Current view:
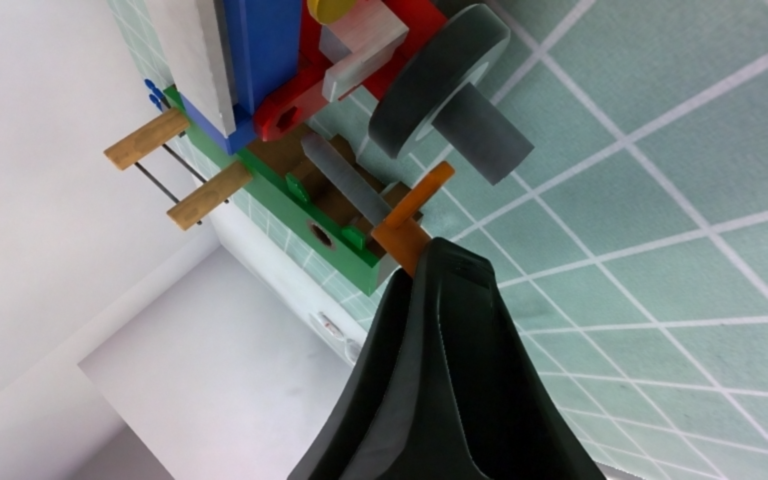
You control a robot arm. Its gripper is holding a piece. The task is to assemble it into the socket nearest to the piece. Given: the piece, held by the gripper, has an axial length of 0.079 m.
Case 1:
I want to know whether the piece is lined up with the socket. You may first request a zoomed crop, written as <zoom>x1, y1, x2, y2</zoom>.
<zoom>240, 70, 360, 190</zoom>
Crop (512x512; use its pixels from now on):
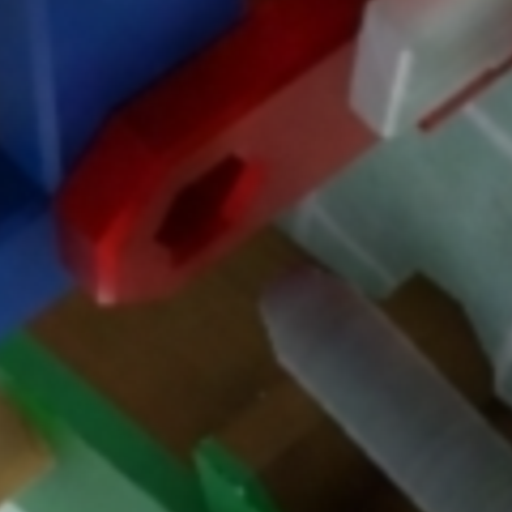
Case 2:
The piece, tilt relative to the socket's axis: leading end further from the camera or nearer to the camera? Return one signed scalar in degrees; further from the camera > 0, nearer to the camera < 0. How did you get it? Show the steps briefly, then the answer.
If it were straight, the piece would be seen about 72° from end-on
It's seen about 71° from end-on
Its back end leans 72 - 71 = 1° nearer to the camera, so its leading end points further from the camera
Answer: 1
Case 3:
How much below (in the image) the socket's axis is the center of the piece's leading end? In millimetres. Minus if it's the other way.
0.0
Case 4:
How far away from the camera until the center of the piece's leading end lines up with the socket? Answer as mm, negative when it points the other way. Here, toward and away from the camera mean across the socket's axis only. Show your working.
Leading end at x=280, y=283, socket at x=206, y=209
Gap along the axis ≈ 5.5 mm
Pushed straight in, it lands at x=228, y=232
Its miss has a component of 31.0 px further from the camera
Scale that way ≈ 5.05 px/mm
Offset = 31.0 / 5.05 = 6.1 mm
Answer: -6.1
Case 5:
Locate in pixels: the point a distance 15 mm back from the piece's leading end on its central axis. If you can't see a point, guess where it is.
x=416, y=426
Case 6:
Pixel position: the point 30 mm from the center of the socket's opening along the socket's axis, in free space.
x=502, y=503
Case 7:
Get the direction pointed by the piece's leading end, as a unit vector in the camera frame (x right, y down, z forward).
[-0.69, -0.72, 0.02]
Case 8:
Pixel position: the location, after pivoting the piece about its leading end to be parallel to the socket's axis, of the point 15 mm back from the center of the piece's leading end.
x=420, y=423
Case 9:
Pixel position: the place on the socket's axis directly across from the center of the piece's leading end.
x=261, y=263
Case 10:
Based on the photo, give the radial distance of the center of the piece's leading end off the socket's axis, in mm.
6.1
